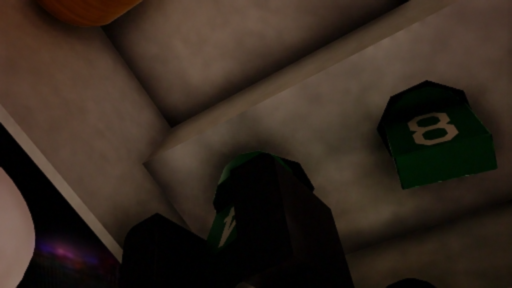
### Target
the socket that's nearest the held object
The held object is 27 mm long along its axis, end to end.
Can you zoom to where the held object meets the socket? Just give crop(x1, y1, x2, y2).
crop(140, 30, 360, 250)
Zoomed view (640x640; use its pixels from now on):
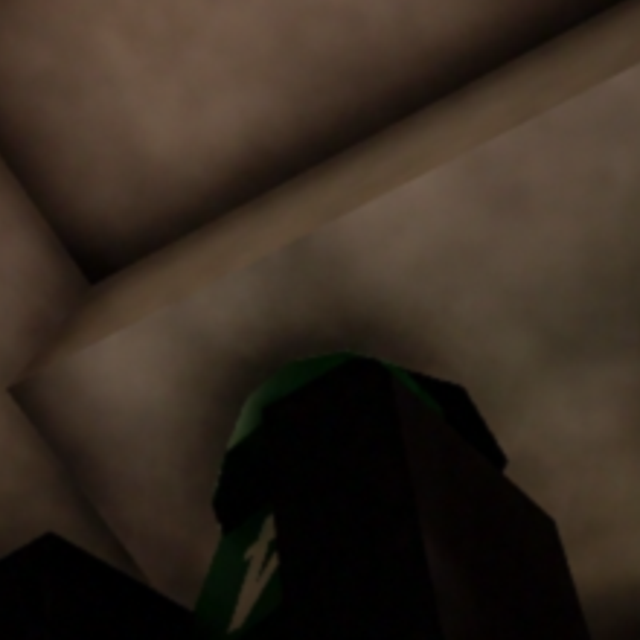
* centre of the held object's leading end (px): (347, 435)
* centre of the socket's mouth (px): (387, 464)
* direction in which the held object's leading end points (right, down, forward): [0.13, -0.42, 0.90]
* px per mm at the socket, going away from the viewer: 10.5
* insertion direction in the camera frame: [0.16, -0.44, 0.89]
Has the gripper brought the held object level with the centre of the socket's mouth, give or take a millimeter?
no
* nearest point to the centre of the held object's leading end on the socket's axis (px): (382, 487)
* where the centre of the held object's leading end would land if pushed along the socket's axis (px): (354, 413)
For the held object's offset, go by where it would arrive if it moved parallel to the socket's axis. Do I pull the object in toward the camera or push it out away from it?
Push it out away from the camera, 3.8 mm.
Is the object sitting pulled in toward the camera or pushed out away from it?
Pulled in toward the camera, 3.8 mm.
